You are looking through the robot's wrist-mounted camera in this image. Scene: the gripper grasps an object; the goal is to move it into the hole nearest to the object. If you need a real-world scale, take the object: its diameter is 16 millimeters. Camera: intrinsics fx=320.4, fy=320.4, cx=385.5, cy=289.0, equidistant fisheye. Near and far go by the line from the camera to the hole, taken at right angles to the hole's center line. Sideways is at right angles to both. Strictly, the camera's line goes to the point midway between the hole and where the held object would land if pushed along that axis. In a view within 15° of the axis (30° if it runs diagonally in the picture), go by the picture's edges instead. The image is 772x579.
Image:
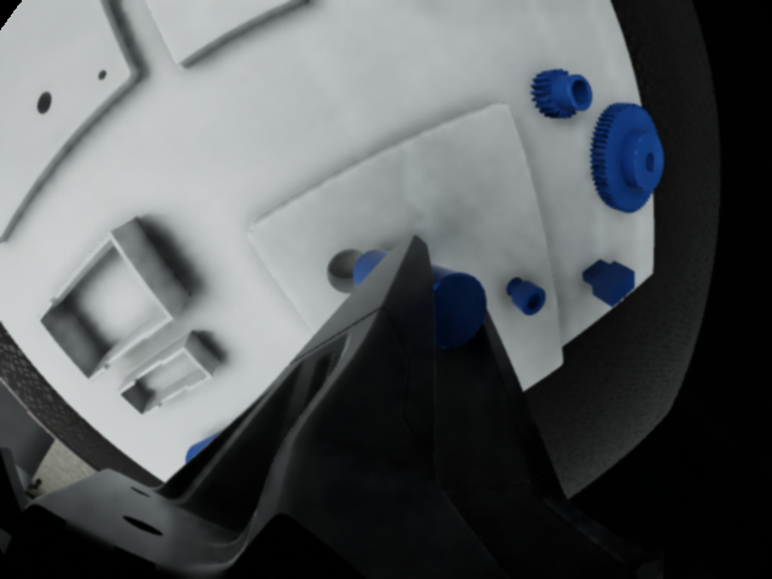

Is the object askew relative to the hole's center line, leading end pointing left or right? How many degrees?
left, 12 deg

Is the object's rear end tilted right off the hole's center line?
yes

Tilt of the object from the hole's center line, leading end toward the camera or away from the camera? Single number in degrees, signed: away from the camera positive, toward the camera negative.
8

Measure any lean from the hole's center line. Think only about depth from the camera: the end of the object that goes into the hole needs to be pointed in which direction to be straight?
Toward the camera

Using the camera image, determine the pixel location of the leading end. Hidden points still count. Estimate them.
(375, 272)

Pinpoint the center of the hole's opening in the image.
(351, 272)

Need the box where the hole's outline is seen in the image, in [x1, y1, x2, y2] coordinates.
[327, 249, 374, 293]

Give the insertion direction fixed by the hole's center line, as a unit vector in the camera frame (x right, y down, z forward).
[-0.24, -0.42, 0.87]

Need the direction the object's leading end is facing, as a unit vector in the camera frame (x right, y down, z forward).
[-0.36, -0.21, 0.91]

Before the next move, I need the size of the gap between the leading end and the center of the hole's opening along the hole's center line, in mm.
6.3 mm

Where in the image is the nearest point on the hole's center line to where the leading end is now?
(353, 279)

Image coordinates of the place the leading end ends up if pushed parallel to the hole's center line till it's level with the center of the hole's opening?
(371, 266)
